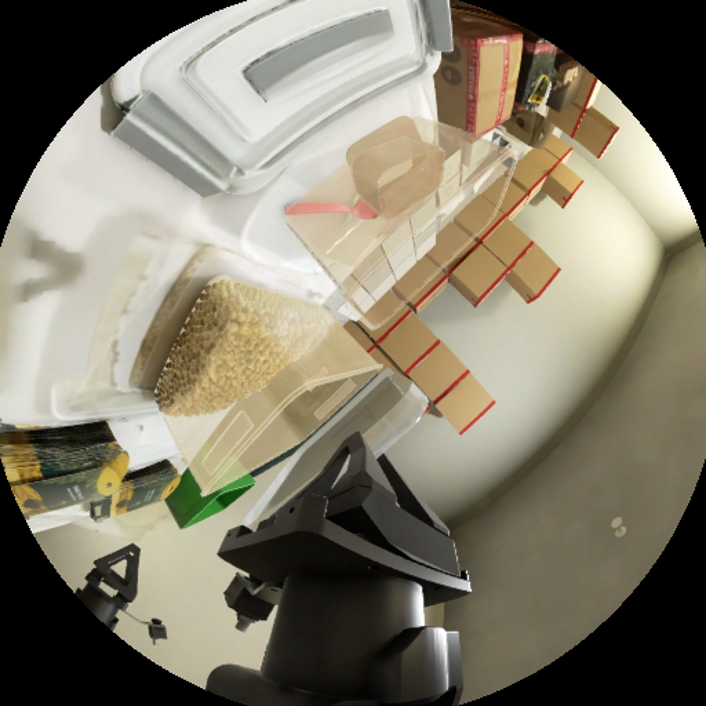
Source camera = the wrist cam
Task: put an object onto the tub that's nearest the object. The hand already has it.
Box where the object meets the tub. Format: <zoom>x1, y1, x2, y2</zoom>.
<zoom>190, 260, 510, 580</zoom>
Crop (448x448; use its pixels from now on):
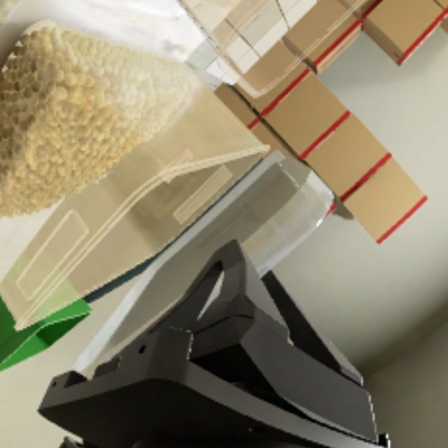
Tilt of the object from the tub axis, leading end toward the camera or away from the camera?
toward
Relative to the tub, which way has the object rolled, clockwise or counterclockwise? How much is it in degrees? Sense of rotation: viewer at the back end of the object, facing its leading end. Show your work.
Across its leading end, its midline runs from (112, 311) to (288, 154)
Matched to the tub, that would run from (122, 299) to (289, 158)
So it's rolled about 13° clockwise
=> clockwise, 13°
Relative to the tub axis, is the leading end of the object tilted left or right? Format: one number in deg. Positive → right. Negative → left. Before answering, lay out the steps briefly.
Leading end at (192, 243)
10 mm back along its center line: (200, 251)
If it were straight, that would be at (200, 252)
The difference has a component of 1.0 px right
At about 1.16 px/mm, that's 1.0 / 1.16 = 0.9 mm
Its back end leans asin(0.9 / 10) = 5° that way, so its leading end points left
=> -5
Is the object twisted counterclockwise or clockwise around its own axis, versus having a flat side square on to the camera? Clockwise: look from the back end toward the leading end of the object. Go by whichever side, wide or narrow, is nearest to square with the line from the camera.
counterclockwise
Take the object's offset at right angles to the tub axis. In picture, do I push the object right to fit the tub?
No
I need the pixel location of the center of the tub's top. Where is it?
(158, 232)
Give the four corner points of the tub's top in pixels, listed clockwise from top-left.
(156, 175), (274, 145), (159, 252), (9, 336)
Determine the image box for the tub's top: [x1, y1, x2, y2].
[9, 145, 274, 336]
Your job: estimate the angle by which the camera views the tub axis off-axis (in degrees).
82°
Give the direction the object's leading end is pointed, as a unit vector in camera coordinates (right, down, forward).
[-0.69, -0.72, 0.05]
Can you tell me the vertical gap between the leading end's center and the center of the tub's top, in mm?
28.7 mm
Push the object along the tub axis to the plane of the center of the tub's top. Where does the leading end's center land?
(171, 217)
